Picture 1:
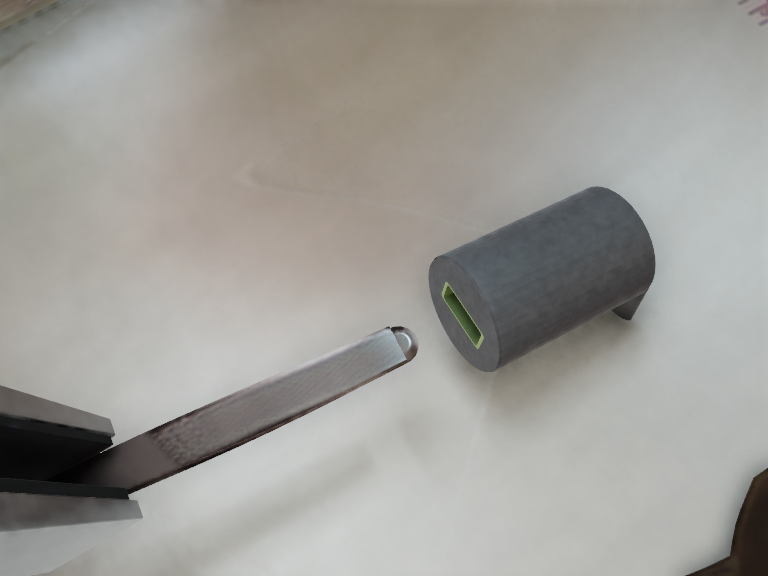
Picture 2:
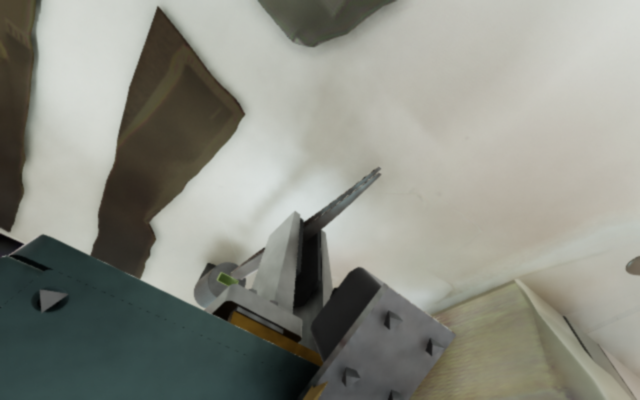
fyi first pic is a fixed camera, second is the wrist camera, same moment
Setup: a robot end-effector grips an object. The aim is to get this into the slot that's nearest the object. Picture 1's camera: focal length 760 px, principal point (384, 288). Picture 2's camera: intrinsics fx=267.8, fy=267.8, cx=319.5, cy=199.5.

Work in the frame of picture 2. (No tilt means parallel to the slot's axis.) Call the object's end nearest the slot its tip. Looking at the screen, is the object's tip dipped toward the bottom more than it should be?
Yes
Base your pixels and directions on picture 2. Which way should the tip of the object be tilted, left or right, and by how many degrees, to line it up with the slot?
Right, 5 degrees
